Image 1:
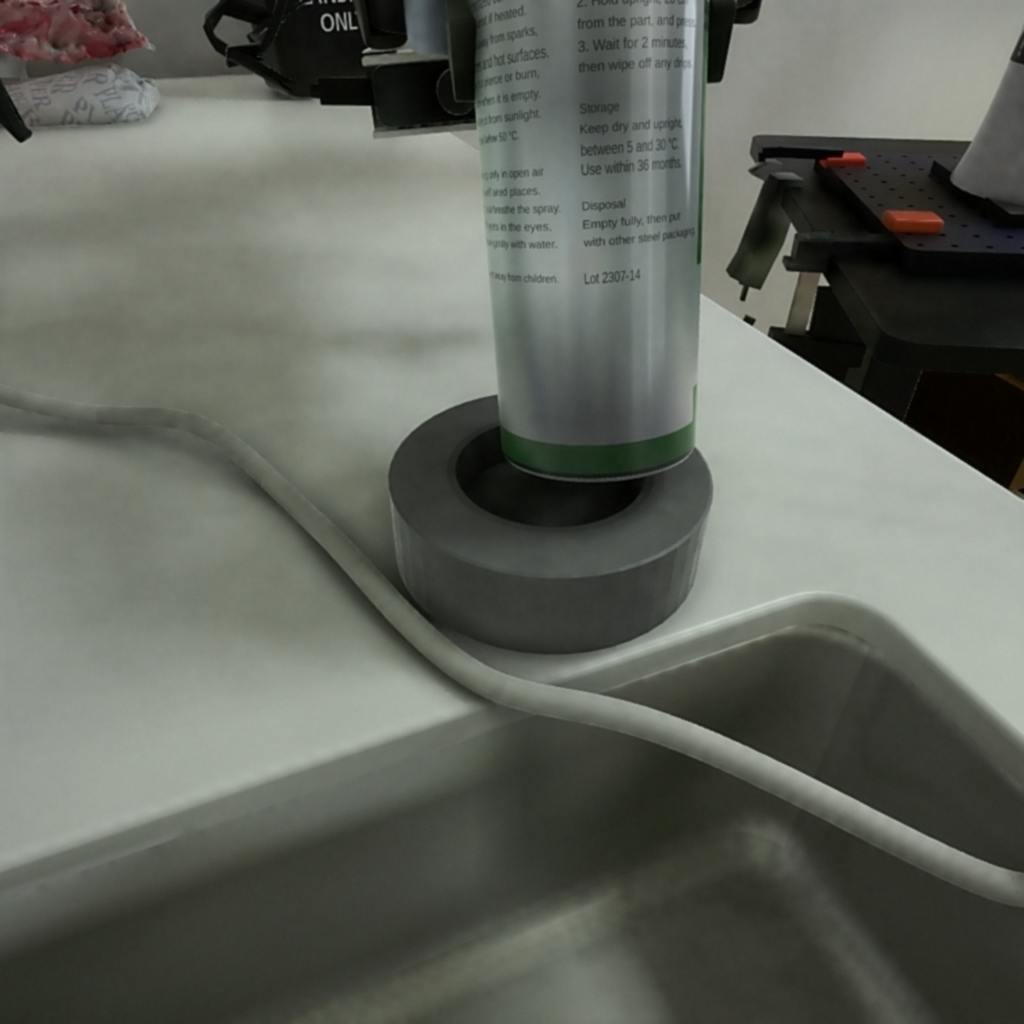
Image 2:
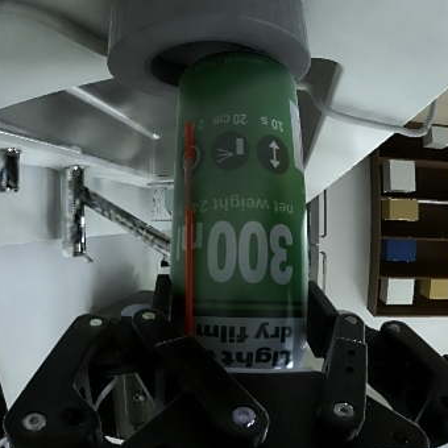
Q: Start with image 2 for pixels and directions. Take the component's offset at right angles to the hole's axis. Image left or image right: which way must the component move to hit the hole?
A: Image left
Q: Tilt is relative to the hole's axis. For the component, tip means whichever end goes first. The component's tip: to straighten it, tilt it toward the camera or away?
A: Toward, by 14°.
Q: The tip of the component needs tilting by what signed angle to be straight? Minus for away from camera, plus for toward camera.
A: +14°
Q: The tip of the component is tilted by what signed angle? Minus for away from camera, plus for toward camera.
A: -14°
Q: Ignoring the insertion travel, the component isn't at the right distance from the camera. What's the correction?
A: Bring it closer to the camera.
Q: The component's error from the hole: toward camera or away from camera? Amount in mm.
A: Away from camera, 5 mm.
